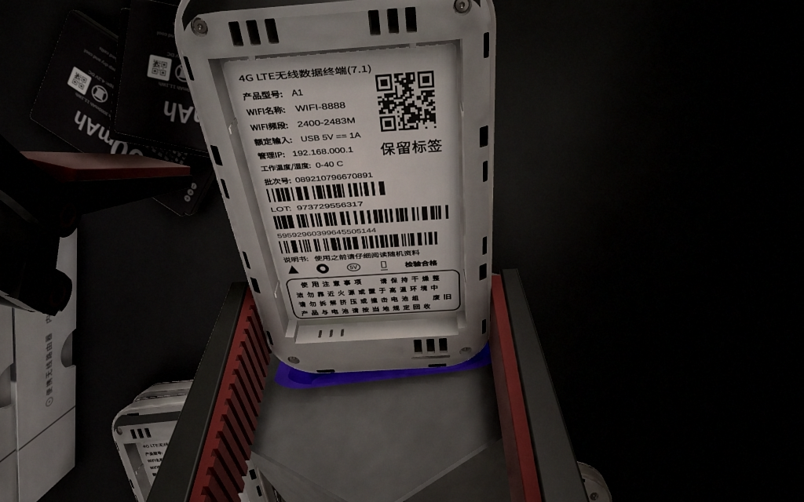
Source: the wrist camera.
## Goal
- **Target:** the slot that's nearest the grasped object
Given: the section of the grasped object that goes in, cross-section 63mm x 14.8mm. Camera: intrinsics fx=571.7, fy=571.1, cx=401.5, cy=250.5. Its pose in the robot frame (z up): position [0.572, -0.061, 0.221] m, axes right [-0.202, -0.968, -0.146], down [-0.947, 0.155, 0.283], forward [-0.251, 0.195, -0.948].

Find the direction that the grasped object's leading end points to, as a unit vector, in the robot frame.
[-0.93, 0.16, -0.34]
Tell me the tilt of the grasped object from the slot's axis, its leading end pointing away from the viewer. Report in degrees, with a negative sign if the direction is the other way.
-1
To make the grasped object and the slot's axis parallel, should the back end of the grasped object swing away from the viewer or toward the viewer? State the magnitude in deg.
toward, 1°
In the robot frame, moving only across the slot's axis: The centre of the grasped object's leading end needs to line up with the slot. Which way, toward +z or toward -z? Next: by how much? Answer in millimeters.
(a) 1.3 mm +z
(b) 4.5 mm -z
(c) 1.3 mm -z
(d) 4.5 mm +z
b
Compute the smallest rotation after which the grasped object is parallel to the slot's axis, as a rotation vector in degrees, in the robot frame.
[-4, -5, 8]
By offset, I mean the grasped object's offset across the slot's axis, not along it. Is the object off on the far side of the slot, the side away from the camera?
No
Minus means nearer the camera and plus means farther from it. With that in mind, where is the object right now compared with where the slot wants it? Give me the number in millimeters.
-4.9 mm
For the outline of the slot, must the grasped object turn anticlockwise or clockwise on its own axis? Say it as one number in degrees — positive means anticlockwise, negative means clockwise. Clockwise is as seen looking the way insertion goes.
-3
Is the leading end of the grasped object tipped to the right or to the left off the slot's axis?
left
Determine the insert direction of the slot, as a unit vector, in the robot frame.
[-0.90, 0.00, -0.43]
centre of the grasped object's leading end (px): (383, 360)
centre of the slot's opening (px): (385, 355)
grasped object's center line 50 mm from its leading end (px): (363, 220)
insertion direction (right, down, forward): [0.25, 0.73, 0.64]
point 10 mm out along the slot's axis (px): (377, 334)
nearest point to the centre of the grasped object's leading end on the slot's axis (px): (382, 347)
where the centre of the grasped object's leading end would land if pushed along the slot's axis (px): (386, 368)
